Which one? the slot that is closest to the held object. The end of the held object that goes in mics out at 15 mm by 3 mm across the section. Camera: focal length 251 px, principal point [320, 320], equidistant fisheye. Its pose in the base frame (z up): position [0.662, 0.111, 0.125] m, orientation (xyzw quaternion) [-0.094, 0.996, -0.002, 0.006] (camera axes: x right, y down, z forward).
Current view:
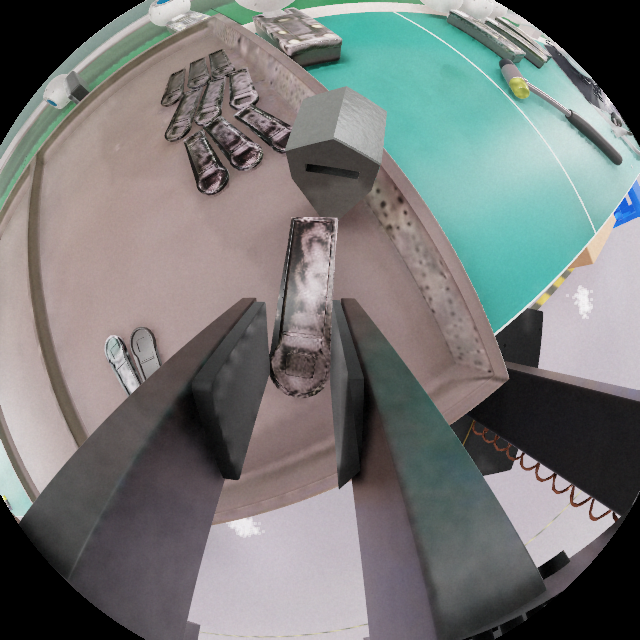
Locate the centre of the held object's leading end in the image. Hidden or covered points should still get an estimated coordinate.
[314, 218]
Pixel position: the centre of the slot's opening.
[331, 171]
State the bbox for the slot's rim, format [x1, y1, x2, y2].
[304, 163, 359, 179]
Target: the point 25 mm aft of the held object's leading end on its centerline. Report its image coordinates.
[306, 296]
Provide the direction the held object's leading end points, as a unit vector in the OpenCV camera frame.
[0.10, -1.00, -0.01]
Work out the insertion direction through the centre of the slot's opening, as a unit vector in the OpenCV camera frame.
[0.19, -0.98, 0.00]
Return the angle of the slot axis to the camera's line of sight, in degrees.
56
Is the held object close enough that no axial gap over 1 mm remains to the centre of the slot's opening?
no
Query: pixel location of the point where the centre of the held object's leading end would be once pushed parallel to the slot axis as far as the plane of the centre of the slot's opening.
[322, 183]
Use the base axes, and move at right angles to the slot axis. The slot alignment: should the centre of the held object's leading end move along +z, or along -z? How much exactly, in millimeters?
8.1 mm +z
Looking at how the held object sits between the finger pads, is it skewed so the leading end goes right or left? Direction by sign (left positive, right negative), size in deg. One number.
-5
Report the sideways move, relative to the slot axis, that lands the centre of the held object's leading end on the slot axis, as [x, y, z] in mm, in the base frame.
[-2.8, 0.0, 8.1]
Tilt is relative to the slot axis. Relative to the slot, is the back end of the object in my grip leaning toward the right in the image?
Yes
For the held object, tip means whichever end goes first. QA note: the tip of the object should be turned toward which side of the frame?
Right
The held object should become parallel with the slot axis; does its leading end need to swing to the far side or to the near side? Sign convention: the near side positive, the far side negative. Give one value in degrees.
0
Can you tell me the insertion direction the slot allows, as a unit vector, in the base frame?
[0.00, -1.00, 0.00]
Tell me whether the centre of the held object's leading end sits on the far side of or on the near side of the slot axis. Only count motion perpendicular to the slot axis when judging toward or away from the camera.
far side
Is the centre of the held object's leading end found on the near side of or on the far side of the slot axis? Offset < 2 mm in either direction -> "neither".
far side
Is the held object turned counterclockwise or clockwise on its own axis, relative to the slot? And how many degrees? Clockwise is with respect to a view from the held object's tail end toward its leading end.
9 degrees counterclockwise
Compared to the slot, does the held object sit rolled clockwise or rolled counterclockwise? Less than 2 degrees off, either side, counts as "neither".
counterclockwise
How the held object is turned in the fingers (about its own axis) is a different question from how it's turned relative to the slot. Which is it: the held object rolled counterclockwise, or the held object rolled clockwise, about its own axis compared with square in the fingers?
counterclockwise
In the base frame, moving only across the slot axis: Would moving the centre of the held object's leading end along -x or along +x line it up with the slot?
-x
